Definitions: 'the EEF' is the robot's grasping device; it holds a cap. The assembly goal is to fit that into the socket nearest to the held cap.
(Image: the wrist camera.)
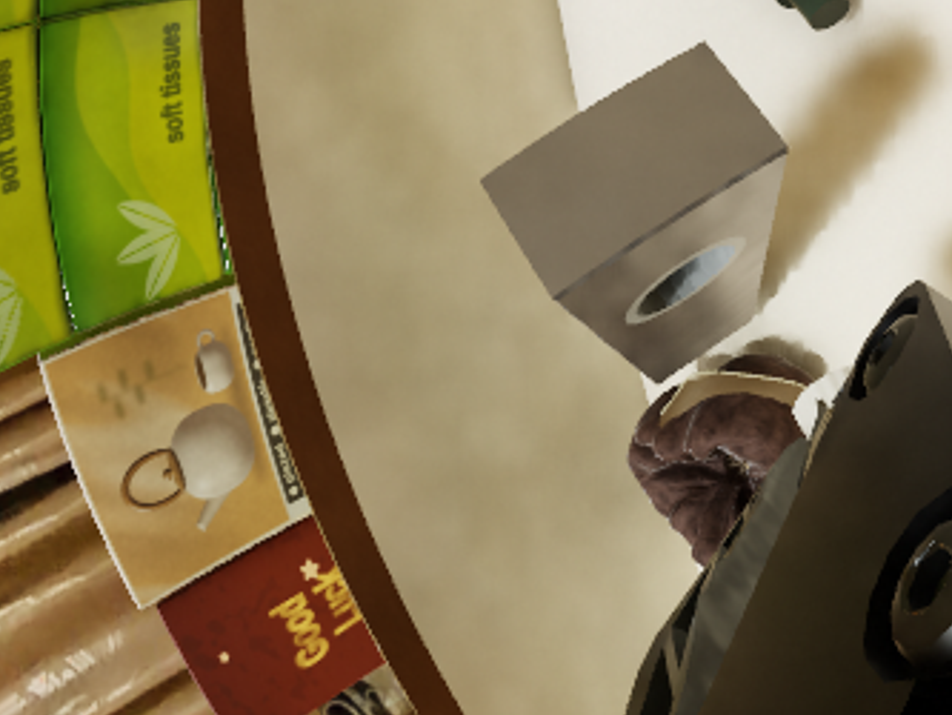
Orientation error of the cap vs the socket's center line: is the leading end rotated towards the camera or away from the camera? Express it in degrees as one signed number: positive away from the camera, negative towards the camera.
25

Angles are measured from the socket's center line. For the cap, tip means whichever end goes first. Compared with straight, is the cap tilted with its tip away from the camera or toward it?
It's tilted with its tip away from the camera.

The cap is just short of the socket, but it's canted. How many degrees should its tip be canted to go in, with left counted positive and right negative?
+7°
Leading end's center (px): (837, 392)
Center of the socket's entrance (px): (686, 281)
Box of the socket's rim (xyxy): [636, 245, 734, 316]
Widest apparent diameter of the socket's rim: 118 px
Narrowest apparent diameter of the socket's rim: 27 px
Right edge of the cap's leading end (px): (881, 369)
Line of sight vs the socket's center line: 77 deg
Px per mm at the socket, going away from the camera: 1.5
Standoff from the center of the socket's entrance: 28 mm
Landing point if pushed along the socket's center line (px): (736, 249)
